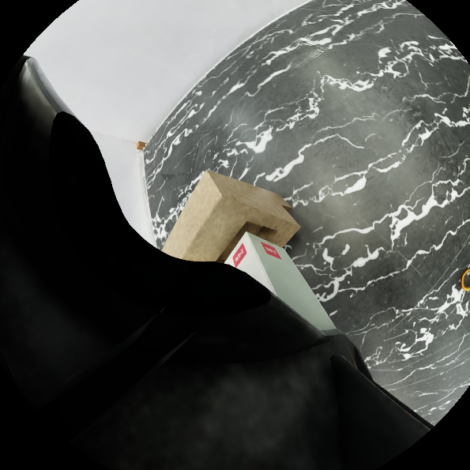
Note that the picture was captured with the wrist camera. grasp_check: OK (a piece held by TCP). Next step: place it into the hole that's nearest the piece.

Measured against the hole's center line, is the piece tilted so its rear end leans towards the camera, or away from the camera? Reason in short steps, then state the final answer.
If it were straight, the piece would be seen about 61° from end-on
It's seen about 43° from end-on
Its rear end leans 61 - 43 = 18° towards the camera, so its leading end points away from the camera
Answer: towards
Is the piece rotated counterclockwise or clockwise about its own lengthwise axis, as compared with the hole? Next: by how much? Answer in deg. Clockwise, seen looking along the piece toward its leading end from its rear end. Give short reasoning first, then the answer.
Across its leading end, its midline runs from [227, 291] to [266, 240]
Matched to the hole, that would run from [227, 291] to [266, 240]
So it's rolled about 0°
Answer: 0°
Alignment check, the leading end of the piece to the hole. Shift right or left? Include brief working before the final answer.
Leading end at [245, 268], hole at [243, 251]
Gap along the axis ≈ 13.9 mm
Pushed straight in, it lands at [238, 254]
Its miss has a component of 5.5 px left
Scale that way ≈ 1.3 px/mm
Offset = 5.5 / 1.3 = 4.2 mm
Answer: right
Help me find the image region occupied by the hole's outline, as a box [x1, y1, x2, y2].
[207, 220, 278, 274]
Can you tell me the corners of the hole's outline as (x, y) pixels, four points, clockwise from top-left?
[246, 220], [278, 231], [240, 274], [207, 271]
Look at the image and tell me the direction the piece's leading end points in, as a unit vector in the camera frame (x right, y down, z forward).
[-0.22, -0.46, 0.86]
